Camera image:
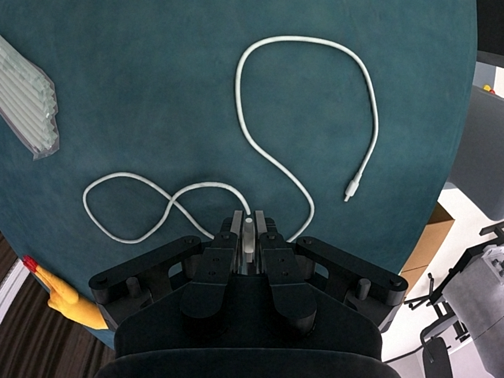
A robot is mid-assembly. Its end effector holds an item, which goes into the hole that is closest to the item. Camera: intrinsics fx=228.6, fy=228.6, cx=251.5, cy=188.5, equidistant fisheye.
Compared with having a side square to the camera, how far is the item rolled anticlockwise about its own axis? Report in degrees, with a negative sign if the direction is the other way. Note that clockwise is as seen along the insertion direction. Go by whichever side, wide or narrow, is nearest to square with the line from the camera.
2
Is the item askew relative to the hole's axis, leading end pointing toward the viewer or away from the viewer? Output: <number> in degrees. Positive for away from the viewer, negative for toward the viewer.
5
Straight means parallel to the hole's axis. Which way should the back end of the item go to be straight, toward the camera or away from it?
Away from the camera, by 5°.
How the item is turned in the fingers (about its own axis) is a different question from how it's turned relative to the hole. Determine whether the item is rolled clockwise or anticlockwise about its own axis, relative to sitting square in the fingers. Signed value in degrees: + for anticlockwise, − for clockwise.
2
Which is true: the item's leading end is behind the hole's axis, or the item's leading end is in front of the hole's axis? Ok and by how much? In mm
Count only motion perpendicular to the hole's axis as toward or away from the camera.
0 mm
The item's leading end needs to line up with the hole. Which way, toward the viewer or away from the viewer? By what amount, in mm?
0 mm
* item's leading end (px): [248, 255]
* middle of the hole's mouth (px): [252, 267]
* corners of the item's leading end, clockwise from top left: [245, 249], [251, 249], [252, 262], [245, 262]
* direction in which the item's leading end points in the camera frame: [-0.01, 0.80, 0.61]
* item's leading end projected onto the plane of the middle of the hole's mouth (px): [249, 267]
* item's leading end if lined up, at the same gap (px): [252, 255]
